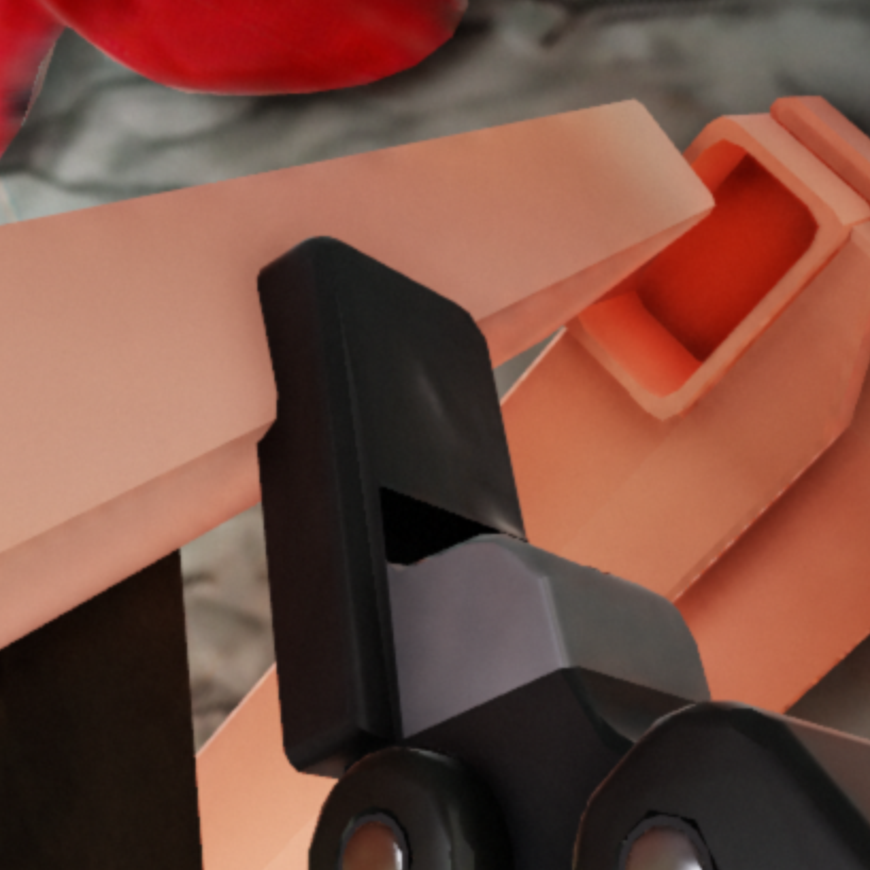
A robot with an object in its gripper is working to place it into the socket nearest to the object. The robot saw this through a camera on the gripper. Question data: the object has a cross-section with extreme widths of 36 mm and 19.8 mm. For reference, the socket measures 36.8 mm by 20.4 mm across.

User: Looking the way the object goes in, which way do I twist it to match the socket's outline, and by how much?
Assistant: Counterclockwise, 11°
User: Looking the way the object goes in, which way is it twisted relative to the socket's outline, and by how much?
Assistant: Clockwise, 11°
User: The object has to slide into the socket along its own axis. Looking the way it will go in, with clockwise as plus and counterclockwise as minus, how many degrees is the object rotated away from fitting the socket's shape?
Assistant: +11°
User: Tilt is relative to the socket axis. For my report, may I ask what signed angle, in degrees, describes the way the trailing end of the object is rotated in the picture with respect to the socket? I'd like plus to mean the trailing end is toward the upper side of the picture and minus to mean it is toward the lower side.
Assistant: -4°
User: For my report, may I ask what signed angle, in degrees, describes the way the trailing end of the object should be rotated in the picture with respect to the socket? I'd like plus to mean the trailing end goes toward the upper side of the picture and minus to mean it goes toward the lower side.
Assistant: +4°
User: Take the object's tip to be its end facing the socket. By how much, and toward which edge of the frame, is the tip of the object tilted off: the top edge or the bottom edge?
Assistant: 4° toward the top edge
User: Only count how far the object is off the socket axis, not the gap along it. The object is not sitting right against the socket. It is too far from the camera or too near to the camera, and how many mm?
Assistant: Too far from the camera, by 12.8 mm.
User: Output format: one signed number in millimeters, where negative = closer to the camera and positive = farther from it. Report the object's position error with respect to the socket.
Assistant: 12.8
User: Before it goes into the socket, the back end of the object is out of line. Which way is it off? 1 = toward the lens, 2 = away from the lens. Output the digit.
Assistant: 1
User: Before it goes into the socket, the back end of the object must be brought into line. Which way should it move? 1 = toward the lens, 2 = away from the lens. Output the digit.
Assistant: 2
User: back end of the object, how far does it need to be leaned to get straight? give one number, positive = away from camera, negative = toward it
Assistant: +2°
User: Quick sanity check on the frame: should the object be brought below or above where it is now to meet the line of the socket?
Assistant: Below
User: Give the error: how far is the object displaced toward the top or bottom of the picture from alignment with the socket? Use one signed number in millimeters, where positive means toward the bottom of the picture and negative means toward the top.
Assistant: -10.4 mm
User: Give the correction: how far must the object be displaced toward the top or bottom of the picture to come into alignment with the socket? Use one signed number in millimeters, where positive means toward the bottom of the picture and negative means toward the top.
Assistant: +10.4 mm
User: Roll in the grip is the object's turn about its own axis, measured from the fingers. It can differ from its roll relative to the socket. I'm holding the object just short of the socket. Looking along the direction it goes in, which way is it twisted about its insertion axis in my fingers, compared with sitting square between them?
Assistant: Counterclockwise
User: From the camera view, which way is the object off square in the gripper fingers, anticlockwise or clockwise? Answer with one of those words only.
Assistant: anticlockwise
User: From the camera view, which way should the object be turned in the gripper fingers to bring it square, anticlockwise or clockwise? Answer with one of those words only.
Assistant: clockwise
